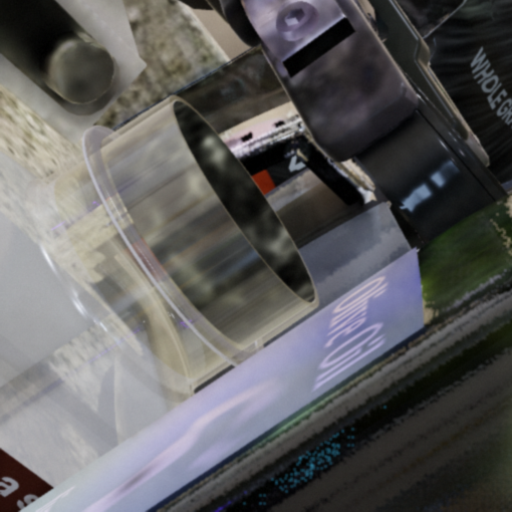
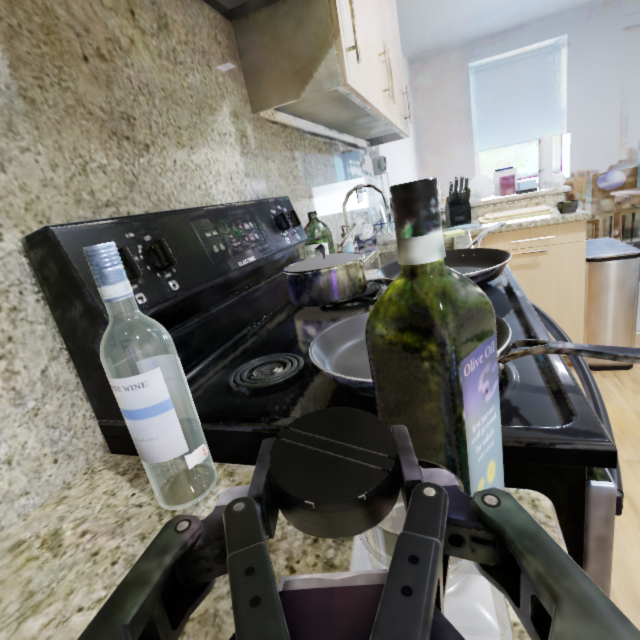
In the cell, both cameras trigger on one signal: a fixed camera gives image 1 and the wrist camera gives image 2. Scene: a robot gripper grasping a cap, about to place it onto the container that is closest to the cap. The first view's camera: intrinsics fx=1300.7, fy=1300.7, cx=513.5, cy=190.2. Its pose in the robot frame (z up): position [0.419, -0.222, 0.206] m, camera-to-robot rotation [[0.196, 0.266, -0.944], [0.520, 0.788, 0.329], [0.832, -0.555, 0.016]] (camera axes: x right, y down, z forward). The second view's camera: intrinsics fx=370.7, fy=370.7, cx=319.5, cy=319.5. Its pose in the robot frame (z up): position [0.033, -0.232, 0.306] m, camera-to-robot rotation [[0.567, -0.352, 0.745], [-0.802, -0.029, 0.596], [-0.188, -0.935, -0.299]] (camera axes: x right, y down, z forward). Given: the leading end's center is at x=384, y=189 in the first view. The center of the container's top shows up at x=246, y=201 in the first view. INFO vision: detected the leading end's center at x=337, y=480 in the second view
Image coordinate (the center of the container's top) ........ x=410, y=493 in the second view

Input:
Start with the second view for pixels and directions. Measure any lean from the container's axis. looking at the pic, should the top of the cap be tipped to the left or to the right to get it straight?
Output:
left
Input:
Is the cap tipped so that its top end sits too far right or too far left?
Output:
right
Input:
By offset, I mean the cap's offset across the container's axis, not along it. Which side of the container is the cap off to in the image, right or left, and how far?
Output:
Left, 33 mm
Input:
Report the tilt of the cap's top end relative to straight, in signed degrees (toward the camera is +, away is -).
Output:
+7°
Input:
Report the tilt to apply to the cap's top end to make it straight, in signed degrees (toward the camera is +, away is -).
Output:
-7°
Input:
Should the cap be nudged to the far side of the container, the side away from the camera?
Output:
Yes
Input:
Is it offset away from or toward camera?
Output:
Toward
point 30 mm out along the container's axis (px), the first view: x=371, y=118
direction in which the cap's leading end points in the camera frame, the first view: [-0.76, 0.65, -0.05]
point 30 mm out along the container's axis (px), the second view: x=403, y=441
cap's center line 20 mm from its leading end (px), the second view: x=331, y=447
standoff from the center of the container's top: 22 mm
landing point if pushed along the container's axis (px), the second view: x=345, y=518
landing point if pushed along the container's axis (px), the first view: x=302, y=244
